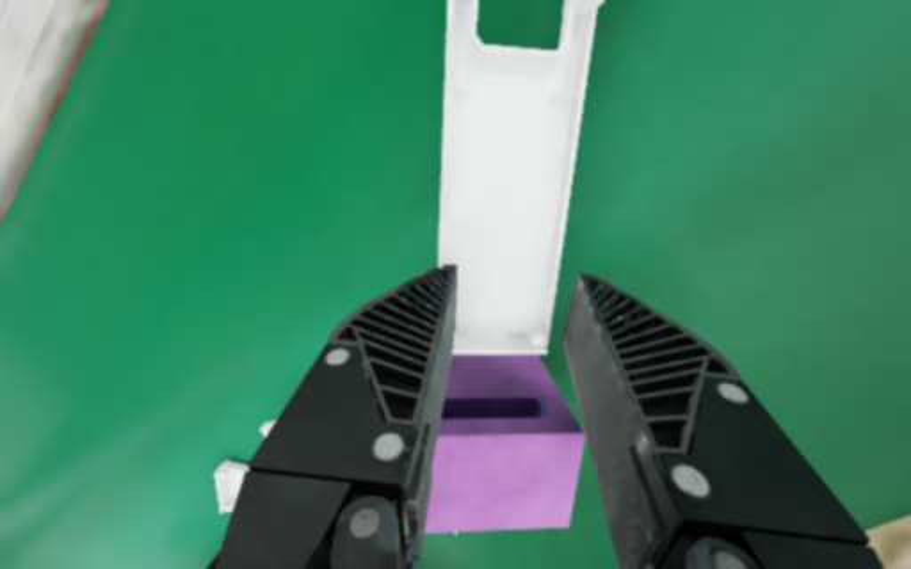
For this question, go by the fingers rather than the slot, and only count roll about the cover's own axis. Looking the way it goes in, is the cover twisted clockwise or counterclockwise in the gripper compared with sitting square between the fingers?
It's twisted counterclockwise in the gripper.
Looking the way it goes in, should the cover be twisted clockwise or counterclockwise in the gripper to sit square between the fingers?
It should be twisted clockwise in the gripper.
